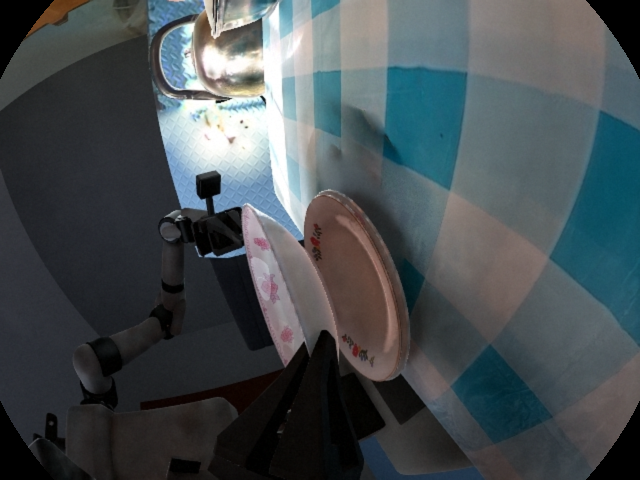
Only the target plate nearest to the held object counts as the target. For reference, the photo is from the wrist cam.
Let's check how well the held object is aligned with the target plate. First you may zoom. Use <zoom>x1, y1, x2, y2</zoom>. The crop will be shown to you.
<zoom>190, 150, 500, 460</zoom>
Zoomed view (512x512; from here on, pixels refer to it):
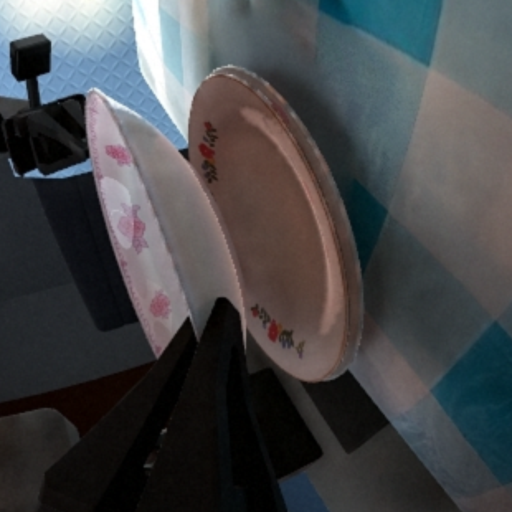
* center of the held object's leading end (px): x=198, y=247
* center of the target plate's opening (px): x=248, y=232
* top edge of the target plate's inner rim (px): x=199, y=96
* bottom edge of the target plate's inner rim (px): x=296, y=368
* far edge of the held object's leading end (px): x=177, y=255
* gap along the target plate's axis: 28 mm
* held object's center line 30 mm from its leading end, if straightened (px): x=142, y=265
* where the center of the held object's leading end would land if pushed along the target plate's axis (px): x=246, y=231
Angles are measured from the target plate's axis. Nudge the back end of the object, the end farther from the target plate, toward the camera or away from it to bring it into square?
Away from it
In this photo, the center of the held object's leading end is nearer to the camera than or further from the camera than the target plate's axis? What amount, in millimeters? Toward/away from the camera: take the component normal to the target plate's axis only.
Unclear from this view: somewhere between 7 mm nearer and 4 mm further. I'd look again from closer, or from another side.
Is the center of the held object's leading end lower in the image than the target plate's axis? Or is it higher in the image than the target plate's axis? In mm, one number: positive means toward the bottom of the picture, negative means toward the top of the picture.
-1
